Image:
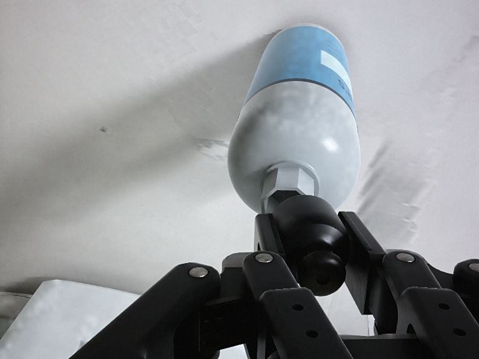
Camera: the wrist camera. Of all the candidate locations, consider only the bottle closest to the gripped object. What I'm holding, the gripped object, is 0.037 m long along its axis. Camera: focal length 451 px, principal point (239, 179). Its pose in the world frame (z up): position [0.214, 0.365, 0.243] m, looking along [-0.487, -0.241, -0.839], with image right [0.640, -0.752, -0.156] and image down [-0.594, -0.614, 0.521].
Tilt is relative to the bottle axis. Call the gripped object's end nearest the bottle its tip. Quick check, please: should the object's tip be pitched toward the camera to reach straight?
Yes
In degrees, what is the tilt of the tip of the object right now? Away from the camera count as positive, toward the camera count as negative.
+11°
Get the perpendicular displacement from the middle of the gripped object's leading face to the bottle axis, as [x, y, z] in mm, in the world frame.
[-3.5, 5.7, 0.0]
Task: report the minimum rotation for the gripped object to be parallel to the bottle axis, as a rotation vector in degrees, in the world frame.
[-2, -16, 0]
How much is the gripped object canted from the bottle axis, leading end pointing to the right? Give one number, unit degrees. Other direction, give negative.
-12
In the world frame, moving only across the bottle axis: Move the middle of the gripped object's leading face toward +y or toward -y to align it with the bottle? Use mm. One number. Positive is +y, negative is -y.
5.7
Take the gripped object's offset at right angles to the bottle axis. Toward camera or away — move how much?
1.0 mm toward the camera.
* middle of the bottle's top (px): (286, 209)
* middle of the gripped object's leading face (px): (302, 226)
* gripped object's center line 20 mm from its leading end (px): (312, 252)
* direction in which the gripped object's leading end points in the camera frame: [-0.05, -0.36, 0.93]
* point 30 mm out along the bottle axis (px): (281, 258)
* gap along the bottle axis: 8.9 mm
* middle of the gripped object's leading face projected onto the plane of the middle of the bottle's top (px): (303, 212)
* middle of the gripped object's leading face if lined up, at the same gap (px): (285, 222)
